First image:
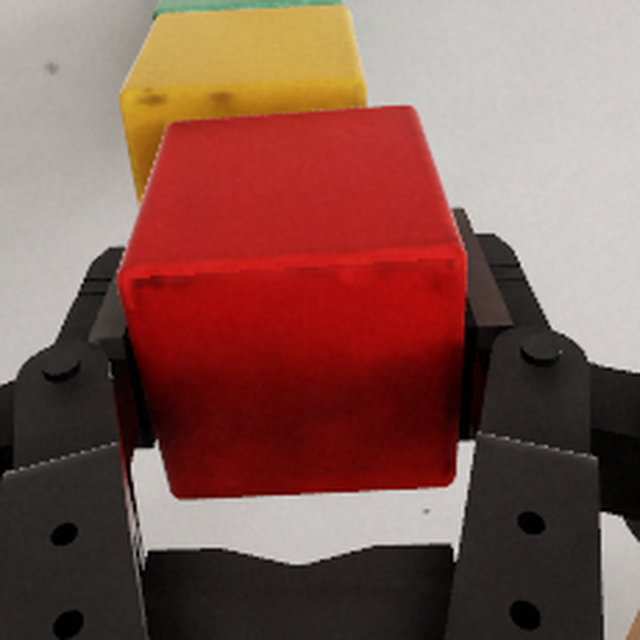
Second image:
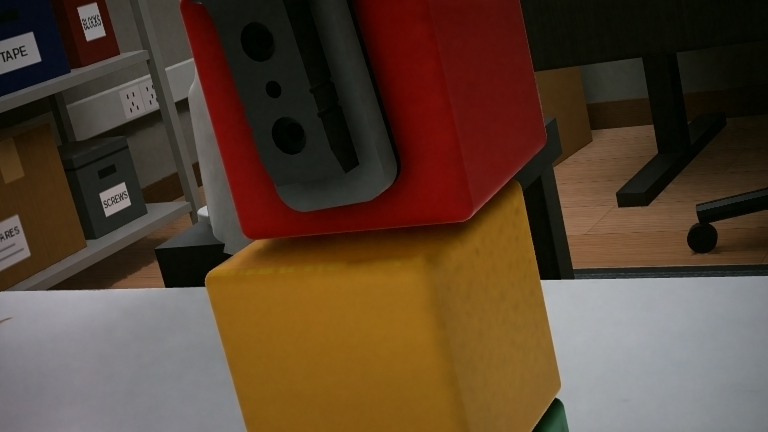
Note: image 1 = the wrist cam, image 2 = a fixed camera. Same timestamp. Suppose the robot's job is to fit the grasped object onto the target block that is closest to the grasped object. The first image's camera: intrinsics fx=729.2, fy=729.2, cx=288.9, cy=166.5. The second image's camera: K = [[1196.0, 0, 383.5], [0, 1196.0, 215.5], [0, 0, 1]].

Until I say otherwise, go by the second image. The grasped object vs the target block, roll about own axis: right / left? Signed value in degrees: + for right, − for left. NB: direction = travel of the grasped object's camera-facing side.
2
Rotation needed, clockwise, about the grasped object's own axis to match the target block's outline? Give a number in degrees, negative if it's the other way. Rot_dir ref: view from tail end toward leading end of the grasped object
2
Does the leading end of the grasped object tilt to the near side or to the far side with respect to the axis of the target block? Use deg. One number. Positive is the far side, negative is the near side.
0
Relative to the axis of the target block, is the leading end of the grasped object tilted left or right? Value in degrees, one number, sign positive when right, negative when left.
0
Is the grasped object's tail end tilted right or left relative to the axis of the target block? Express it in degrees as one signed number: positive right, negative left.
0
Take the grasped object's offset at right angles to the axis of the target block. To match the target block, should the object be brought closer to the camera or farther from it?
Closer
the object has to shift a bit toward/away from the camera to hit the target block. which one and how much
toward, 7 mm
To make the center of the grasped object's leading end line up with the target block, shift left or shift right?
left
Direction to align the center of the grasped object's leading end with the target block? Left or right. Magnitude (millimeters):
8 mm left
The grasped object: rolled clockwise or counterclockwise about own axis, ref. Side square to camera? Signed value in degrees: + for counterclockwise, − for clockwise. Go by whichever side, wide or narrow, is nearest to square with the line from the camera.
-28
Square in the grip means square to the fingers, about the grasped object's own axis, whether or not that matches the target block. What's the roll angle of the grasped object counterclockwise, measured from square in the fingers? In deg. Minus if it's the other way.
2
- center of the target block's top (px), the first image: [250, 195]
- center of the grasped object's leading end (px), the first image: [299, 214]
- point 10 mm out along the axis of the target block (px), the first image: [247, 223]
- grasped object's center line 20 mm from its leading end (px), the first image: [300, 278]
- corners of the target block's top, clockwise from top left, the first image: [115, 94], [366, 83], [365, 281], [152, 289]
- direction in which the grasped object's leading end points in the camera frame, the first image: [0.01, -0.50, 0.86]
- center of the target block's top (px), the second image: [365, 222]
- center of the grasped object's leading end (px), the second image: [401, 193]
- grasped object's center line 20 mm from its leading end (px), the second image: [378, 94]
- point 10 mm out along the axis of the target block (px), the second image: [353, 172]
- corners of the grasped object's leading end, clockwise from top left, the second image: [241, 244], [348, 169], [550, 145], [470, 224]
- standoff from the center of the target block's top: 2 mm
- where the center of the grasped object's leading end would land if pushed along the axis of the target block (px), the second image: [404, 204]
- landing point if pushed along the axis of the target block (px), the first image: [299, 208]
